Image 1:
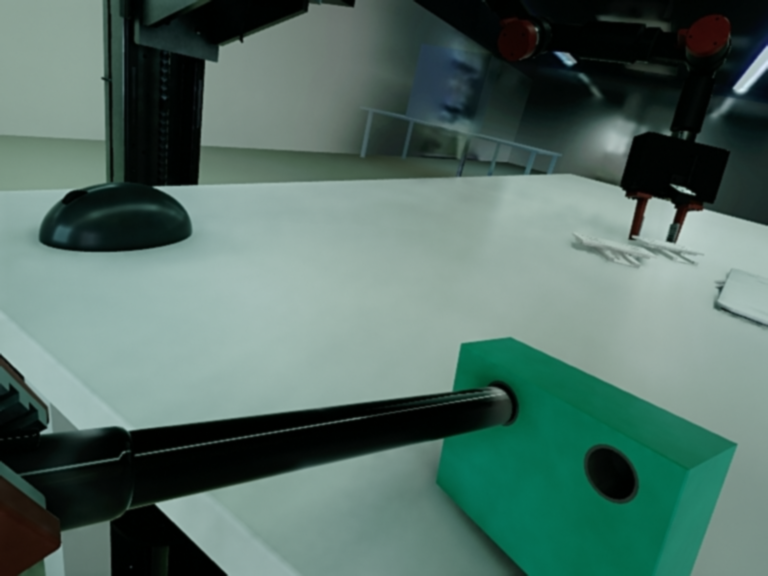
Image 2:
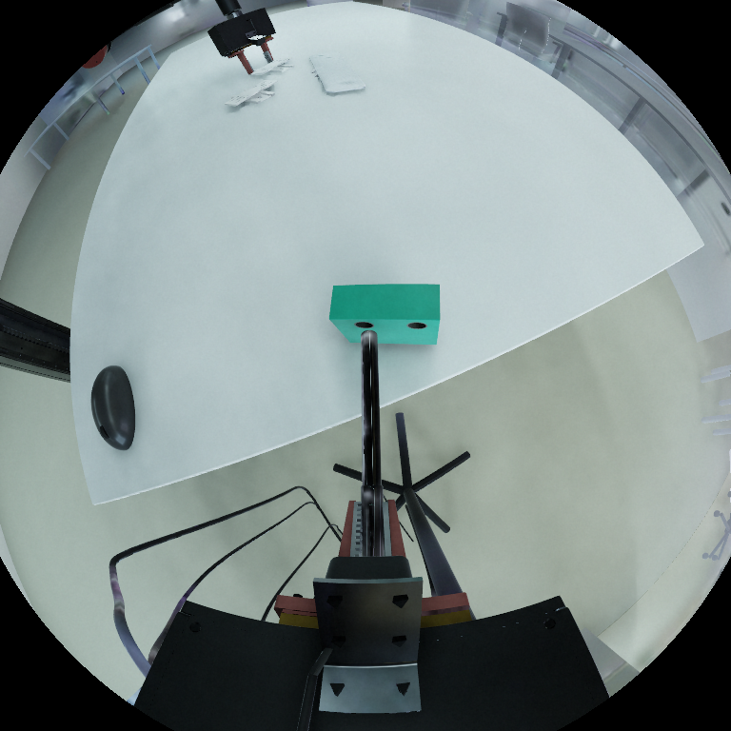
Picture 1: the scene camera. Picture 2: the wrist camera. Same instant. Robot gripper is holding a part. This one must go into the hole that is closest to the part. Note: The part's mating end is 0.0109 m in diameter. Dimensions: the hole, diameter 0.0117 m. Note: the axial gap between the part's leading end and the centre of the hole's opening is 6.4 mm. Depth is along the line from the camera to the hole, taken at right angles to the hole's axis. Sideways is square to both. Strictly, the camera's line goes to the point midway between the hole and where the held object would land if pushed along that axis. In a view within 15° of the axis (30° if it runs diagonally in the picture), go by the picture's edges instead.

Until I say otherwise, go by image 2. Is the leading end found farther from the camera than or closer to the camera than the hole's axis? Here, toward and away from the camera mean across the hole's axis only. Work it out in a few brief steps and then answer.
Image 2: leading end at (369, 332), hole at (364, 325)
Image 1: leading end at (498, 405), hole at (500, 403)
Let g be the gap along the axis, d the offset away from image 2's camera, and s the offset to the right in image 2
s ≈ 3.6 mm
In image 2 it looks 4.8 mm out along the axis: 0.94 g + 0.33 d = 4.8
In image 1 it looks 0.4 mm across the axis (down is positive): 0.64 d + 0.77 s = 0.4
Solving: g = 6.4 mm, d = -3.7 mm
=> Closer
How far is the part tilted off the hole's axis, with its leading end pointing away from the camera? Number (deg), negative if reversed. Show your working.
If it were straight, the part would be seen about 72° from end-on
It's seen about 63° from end-on
Its rear end leans 72 - 63 = 9° closer to the camera, so its leading end points farther from the camera
=> +9
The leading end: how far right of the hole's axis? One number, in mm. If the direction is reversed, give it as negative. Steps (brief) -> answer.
Leading end at (369, 332), hole at (364, 325)
Gap along the axis ≈ 6.4 mm
Pushed straight in, it lands at (369, 323)
Its miss has a component of 5.4 px right
Scale that way ≈ 1.49 px/mm
Offset = 5.4 / 1.49 = 3.6 mm
=> +3.6
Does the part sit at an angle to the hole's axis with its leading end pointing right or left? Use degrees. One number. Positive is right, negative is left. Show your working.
Leading end at (369, 332)
50 mm back along its center line: (370, 407)
If it were straight, that would be at (363, 409)
The difference has a component of 7.0 px right
At about 1.63 px/mm, that's 7.0 / 1.63 = 4.3 mm
Its rear end leans asin(4.3 / 50) = 5° that way, so its leading end points left
=> -5
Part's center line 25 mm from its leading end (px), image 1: (441, 415)
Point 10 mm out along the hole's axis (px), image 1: (477, 408)
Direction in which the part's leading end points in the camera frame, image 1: [0.74, 0.08, 0.66]
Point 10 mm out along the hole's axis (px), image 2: (363, 339)
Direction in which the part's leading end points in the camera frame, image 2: [-0.01, -0.94, 0.35]
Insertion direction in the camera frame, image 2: [0.08, -0.98, 0.19]
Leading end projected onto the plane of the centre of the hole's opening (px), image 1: (513, 401)
